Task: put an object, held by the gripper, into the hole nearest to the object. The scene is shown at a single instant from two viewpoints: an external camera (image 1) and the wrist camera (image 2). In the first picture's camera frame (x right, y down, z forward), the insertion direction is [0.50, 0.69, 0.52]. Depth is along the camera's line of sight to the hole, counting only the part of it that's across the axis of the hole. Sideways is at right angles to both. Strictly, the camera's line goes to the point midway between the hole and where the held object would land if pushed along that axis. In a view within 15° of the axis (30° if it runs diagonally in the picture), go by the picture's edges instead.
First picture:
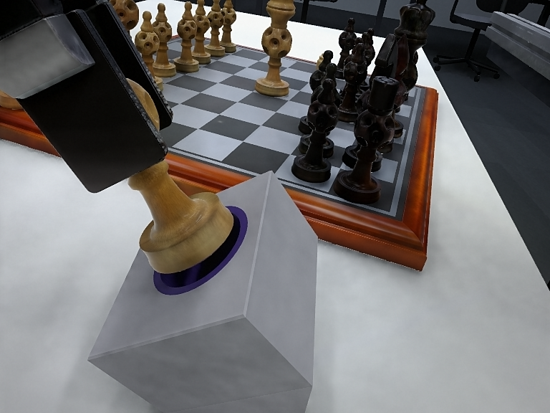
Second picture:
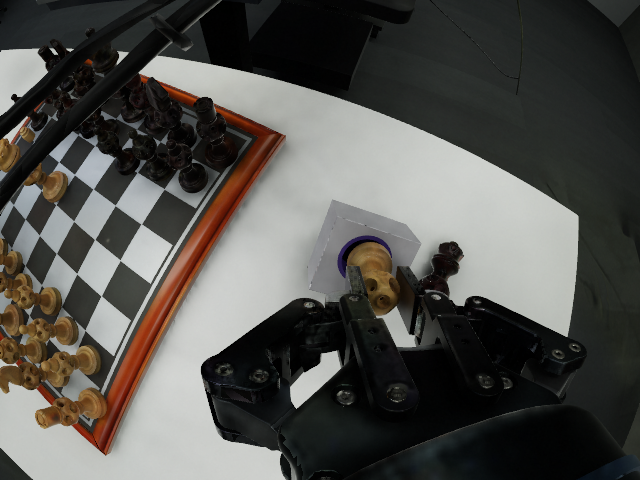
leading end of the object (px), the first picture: (193, 241)
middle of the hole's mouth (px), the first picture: (199, 247)
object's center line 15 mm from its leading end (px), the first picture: (169, 206)
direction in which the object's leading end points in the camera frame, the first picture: [0.42, 0.77, 0.48]
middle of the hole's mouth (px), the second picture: (365, 260)
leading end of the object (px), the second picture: (369, 262)
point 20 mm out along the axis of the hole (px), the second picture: (370, 275)
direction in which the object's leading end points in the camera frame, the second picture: [0.01, -0.31, 0.95]
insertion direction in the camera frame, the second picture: [-0.04, -0.41, 0.91]
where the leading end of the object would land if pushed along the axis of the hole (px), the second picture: (367, 259)
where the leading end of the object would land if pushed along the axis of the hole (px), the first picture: (201, 249)
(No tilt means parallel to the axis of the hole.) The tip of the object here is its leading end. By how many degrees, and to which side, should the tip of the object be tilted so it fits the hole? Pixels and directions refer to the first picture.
7° to the right
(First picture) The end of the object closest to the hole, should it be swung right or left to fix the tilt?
It should be swung right.
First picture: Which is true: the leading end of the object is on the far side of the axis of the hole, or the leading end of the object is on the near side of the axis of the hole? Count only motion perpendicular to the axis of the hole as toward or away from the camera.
near side
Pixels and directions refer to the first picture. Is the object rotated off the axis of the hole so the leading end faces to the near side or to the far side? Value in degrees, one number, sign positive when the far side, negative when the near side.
-1
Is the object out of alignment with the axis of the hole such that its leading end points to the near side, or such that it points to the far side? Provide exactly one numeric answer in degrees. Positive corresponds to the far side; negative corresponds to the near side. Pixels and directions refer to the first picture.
-1
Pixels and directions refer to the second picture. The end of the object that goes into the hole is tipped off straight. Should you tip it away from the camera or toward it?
toward
